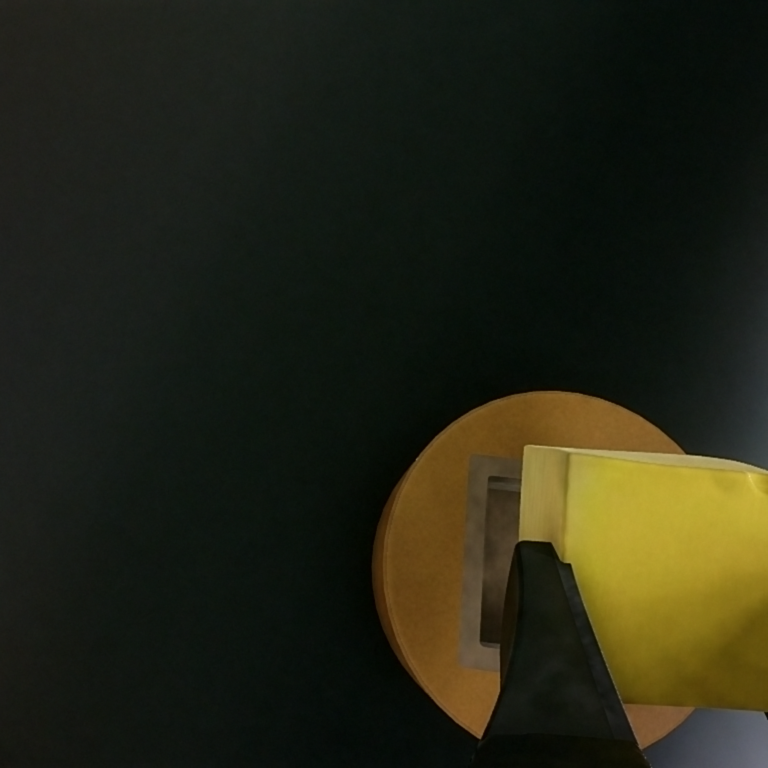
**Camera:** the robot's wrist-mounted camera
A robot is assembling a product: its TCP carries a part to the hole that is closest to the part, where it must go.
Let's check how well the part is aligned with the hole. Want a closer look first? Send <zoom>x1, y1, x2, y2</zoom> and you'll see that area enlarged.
<zoom>320, 328, 760, 768</zoom>
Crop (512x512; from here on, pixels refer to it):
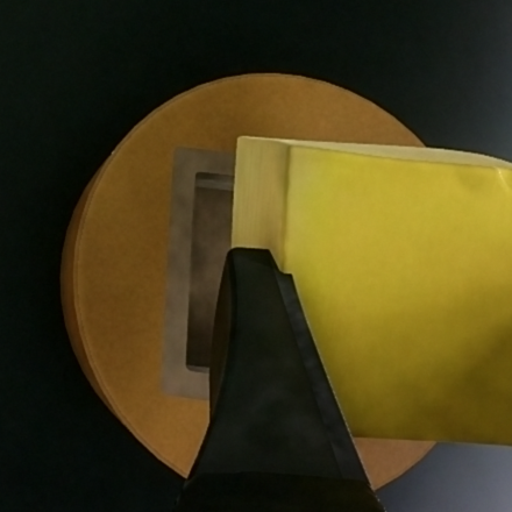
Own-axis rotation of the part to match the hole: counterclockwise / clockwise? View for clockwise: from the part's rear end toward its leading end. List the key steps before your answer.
Across its leading end, its midline runs from x=331, y=357 to x=341, y=141
Matched to the hole, that would run from x=328, y=357 to x=345, y=141
So it's rolled about 2° counterclockwise
Answer: Clockwise
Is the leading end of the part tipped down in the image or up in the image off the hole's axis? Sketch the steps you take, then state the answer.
Leading end at x=336, y=249
30 mm back along its center line: x=405, y=293
If it were straight, that would be at x=425, y=238
The difference has a component of 54.1 px down in the image
At about 8.23 px/mm, that's 54.1 / 8.23 = 6.6 mm
Its rear end leans asin(6.6 / 30) = 13° that way, so its leading end points up in the image
Answer: Up
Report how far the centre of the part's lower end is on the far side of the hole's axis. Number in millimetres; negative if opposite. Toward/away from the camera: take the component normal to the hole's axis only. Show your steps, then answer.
Leading end at x=336, y=249, hole at x=283, y=277
Gap along the axis ≈ 29.4 mm
Pushed straight in, it lands at x=279, y=256
Its miss has a component of 1.3 px toward the camera
Scale that way ≈ 5.07 px/mm
Offset = 1.3 / 5.07 = 0.3 mm
Answer: -0.3
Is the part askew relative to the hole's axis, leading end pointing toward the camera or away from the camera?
Away
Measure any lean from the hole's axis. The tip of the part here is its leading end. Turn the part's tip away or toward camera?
toward
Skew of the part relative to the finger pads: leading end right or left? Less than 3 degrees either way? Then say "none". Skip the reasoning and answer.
none
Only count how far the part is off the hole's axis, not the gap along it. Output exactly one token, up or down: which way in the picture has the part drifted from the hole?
up
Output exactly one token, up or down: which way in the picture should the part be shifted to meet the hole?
down
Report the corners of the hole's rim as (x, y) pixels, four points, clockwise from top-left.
x=194, y=171, x=375, y=188, x=377, y=387, x=185, y=373
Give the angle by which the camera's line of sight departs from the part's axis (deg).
19
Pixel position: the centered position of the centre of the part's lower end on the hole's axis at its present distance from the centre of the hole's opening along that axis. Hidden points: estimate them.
x=342, y=274
